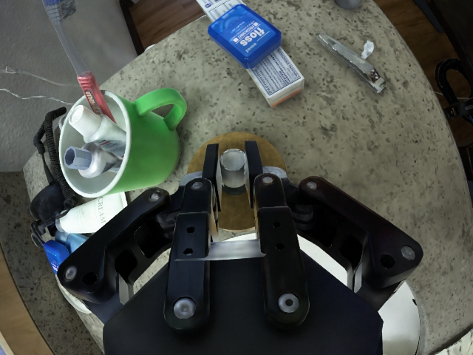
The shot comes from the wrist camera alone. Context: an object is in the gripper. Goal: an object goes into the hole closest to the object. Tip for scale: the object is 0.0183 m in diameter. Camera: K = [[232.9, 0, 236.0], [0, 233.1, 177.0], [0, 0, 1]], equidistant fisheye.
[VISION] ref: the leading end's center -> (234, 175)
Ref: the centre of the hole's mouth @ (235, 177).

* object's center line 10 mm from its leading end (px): (233, 167)
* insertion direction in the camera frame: [0.08, 0.28, 0.96]
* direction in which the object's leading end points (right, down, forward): [0.04, 0.44, 0.89]
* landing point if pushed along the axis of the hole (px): (235, 178)

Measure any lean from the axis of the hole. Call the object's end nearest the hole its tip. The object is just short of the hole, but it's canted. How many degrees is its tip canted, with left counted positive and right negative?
+5°

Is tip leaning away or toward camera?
toward

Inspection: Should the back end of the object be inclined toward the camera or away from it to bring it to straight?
The back end should be inclined 9° toward the camera.
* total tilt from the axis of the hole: 10 deg
